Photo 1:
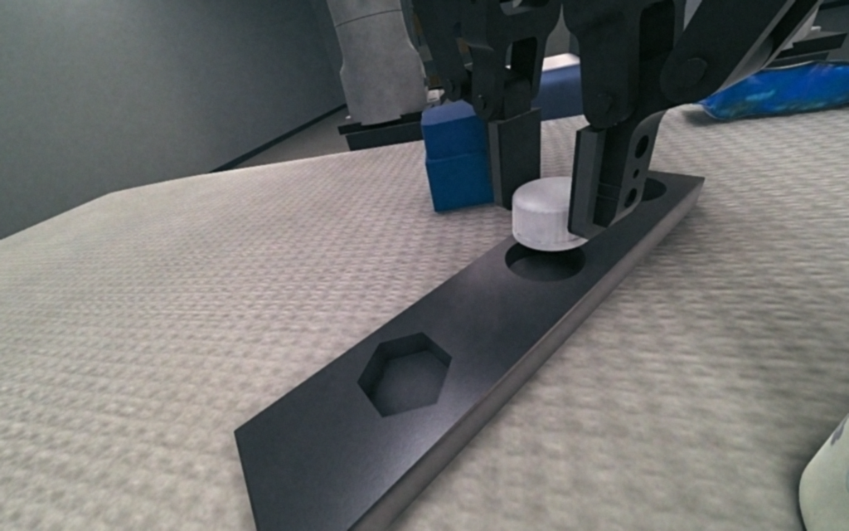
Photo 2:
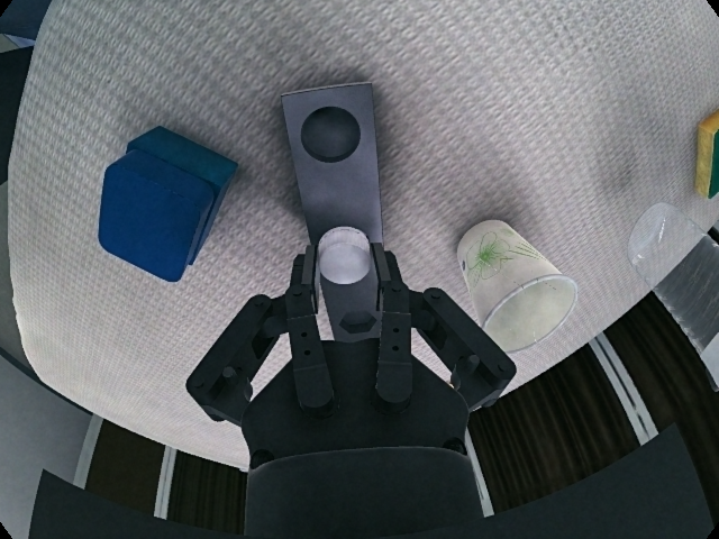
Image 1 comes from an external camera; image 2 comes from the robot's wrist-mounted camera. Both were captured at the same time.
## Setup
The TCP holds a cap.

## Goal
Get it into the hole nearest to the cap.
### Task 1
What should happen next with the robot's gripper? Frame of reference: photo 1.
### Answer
Move the cap 3 mm to the left and 7 mm nearer to the camera. Then push it straight in.
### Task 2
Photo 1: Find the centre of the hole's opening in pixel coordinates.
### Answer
(543, 257)
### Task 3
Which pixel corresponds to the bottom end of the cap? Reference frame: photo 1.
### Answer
(551, 230)
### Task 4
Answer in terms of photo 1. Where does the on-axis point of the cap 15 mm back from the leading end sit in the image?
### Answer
(552, 198)
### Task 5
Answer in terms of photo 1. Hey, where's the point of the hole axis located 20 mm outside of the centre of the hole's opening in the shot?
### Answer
(545, 216)
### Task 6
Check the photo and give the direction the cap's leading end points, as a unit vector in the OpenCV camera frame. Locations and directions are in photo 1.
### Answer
[0.21, 0.79, 0.57]
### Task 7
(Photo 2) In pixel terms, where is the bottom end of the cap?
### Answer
(343, 247)
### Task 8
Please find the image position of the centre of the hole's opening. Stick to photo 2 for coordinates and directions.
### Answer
(346, 248)
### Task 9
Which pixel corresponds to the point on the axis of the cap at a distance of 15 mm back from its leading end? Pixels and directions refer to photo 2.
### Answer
(344, 262)
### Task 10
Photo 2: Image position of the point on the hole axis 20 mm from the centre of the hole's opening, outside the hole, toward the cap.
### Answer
(348, 266)
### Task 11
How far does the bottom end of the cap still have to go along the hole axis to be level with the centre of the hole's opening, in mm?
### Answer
10 mm
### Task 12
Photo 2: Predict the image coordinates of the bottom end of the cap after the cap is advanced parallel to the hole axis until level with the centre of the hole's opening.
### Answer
(343, 239)
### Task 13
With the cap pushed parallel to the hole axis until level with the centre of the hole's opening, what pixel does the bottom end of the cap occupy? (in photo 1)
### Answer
(550, 248)
